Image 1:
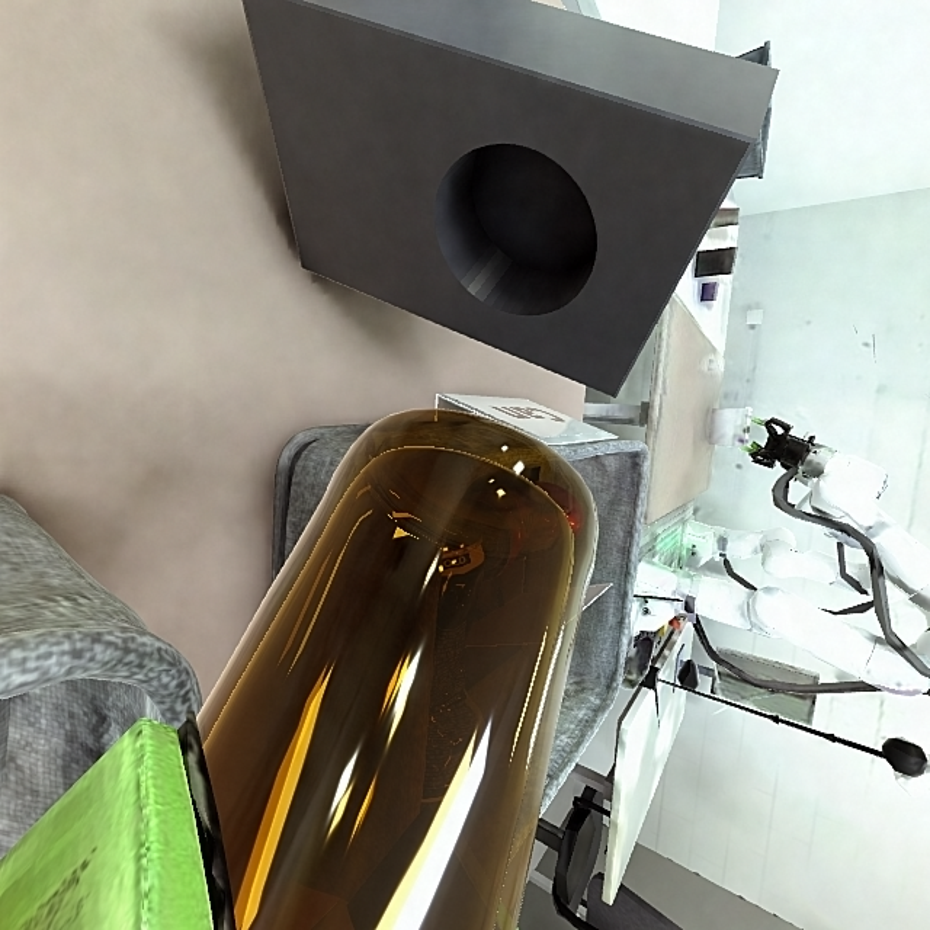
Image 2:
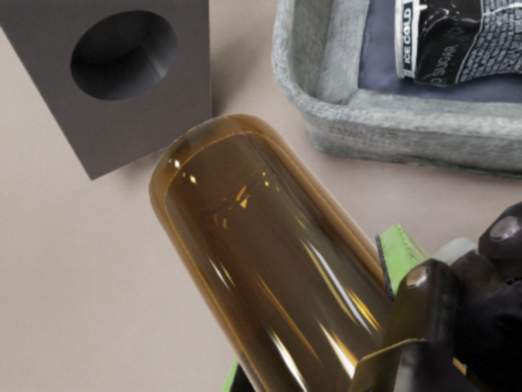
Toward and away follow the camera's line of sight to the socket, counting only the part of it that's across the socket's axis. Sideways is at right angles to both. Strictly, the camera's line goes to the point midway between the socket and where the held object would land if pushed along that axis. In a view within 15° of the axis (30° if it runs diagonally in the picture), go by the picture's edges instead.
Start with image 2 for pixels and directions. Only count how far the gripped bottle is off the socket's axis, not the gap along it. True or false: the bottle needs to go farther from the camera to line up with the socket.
True
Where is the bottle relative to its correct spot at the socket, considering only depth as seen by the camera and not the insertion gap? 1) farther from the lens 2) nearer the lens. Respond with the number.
2
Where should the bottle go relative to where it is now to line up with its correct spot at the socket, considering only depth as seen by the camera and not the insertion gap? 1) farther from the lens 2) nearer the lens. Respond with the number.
1
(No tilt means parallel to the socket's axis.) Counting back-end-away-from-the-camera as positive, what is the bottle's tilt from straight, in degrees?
-7 degrees
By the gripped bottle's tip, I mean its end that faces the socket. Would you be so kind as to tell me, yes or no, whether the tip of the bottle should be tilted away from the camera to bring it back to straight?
No
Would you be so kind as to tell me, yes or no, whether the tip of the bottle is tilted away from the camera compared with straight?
Yes
